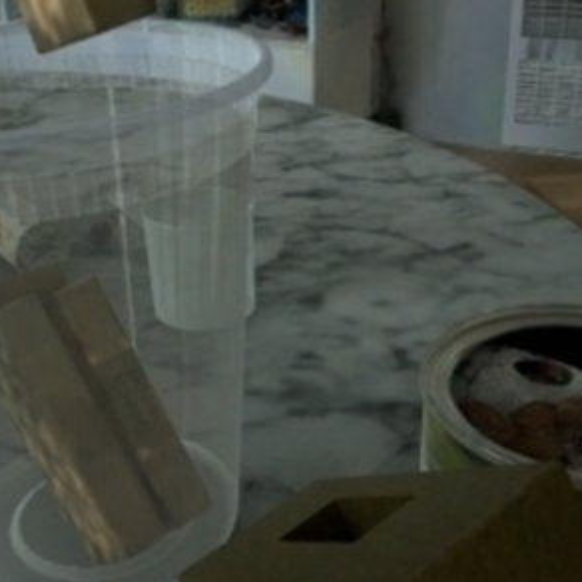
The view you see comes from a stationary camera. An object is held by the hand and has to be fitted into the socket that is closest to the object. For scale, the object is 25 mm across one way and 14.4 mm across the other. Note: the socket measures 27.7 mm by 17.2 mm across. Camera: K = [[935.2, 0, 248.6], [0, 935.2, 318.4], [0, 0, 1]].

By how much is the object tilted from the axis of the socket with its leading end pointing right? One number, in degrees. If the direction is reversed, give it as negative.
-6

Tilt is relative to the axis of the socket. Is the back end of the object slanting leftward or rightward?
It slants rightward.

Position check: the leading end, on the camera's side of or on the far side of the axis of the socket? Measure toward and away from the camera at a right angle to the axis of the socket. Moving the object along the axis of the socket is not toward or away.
camera's side

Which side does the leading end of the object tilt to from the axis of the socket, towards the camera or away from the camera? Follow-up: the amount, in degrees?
16 degrees away

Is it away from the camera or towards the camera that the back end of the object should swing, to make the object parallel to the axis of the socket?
away

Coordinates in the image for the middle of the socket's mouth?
[343, 518]

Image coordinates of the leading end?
[97, 34]

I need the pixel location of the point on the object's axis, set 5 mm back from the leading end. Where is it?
[87, 8]

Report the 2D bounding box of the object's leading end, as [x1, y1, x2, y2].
[37, 11, 161, 56]

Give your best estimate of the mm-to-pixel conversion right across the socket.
5.1

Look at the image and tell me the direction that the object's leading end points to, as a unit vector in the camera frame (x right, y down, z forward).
[0.32, 0.89, 0.32]

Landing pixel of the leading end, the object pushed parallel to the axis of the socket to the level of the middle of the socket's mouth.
[343, 523]
